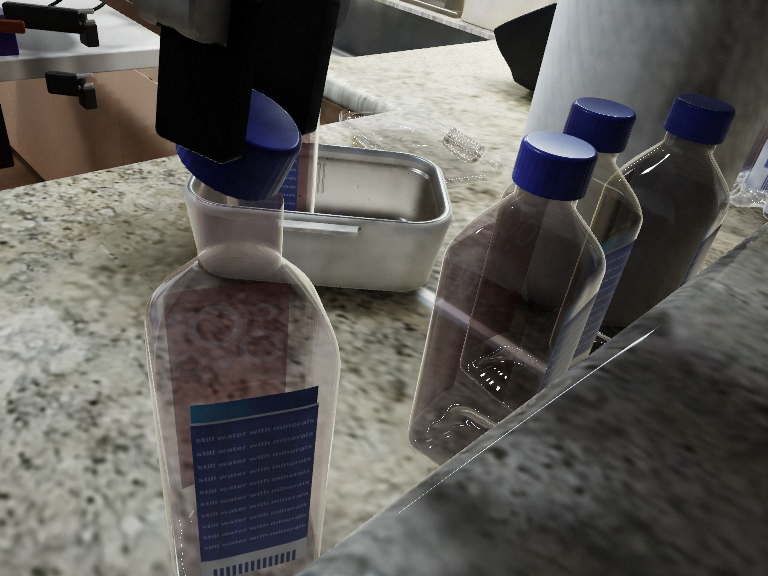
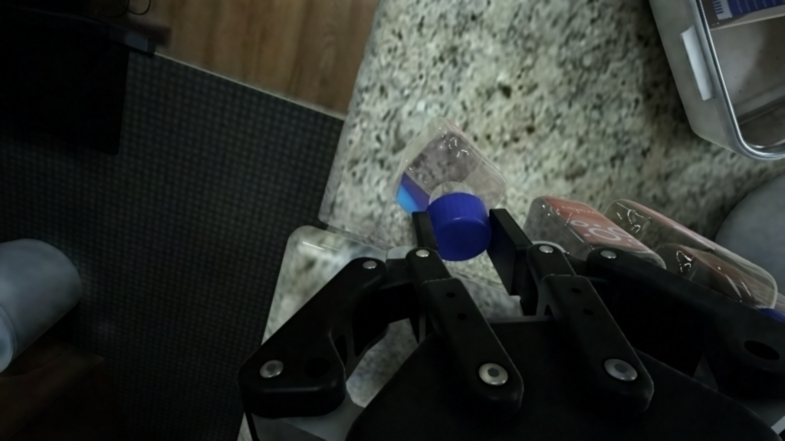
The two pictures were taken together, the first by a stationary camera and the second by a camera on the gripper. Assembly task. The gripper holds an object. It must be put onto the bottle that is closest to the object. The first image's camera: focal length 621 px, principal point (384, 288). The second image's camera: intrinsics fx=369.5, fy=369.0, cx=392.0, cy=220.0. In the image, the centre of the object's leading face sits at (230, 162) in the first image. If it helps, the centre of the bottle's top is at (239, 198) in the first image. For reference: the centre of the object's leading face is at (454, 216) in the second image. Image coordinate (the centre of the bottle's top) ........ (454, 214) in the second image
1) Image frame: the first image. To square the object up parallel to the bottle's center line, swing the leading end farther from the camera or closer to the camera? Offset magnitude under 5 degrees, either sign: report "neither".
closer

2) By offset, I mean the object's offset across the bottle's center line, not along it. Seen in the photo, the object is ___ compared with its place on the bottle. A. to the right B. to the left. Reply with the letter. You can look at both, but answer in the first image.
B

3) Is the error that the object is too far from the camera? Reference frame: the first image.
Yes

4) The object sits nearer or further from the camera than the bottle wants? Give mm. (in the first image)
Further, 1 mm.

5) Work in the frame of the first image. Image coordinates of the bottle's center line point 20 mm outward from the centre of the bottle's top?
(238, 132)

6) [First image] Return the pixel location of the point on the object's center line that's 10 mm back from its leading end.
(244, 134)

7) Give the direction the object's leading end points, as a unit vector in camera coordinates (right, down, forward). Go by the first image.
[-0.52, 0.64, 0.57]

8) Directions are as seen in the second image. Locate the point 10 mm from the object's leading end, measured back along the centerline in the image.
(457, 231)

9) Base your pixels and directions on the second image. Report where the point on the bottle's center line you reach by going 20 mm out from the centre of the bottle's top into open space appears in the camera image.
(457, 228)

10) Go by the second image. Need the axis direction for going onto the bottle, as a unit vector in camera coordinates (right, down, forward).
[0.08, -0.34, 0.94]

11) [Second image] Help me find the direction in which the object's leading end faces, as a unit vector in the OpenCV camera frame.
[-0.03, -0.70, 0.72]

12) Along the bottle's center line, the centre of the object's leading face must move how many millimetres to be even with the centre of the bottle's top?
11 mm

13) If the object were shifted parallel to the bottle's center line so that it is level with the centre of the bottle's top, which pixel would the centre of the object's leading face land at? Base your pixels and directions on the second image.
(453, 210)

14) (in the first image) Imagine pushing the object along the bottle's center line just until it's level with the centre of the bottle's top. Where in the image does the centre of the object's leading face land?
(230, 196)
